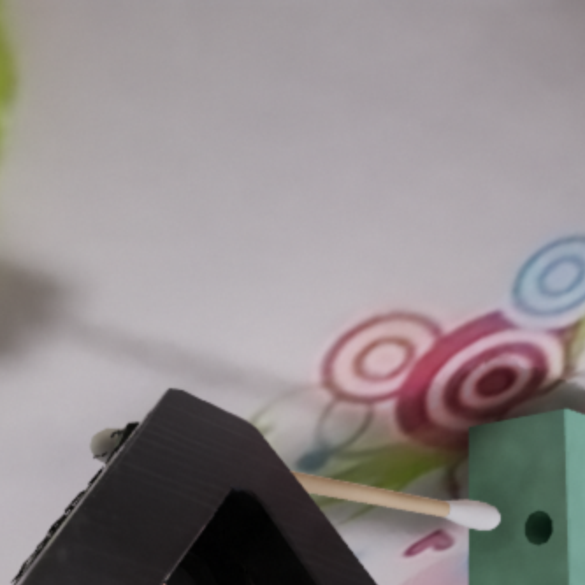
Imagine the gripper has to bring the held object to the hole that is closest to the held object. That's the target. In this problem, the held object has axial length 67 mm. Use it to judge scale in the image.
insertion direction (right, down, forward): [0.67, 0.21, 0.71]
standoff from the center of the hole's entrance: 7 mm
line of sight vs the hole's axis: 37°
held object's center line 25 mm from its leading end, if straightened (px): [377, 497]
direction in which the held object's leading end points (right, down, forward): [0.66, 0.22, 0.72]
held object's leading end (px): [496, 519]
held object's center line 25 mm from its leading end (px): [379, 496]
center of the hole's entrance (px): [538, 527]
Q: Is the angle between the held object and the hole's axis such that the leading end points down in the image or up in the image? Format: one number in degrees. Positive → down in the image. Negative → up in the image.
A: 0
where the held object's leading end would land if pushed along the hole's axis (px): [524, 524]
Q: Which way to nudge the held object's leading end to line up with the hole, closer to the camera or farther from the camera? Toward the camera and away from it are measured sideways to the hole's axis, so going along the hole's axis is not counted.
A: closer
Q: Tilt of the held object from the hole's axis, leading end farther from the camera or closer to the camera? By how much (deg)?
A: 1° farther
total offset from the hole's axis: 3 mm
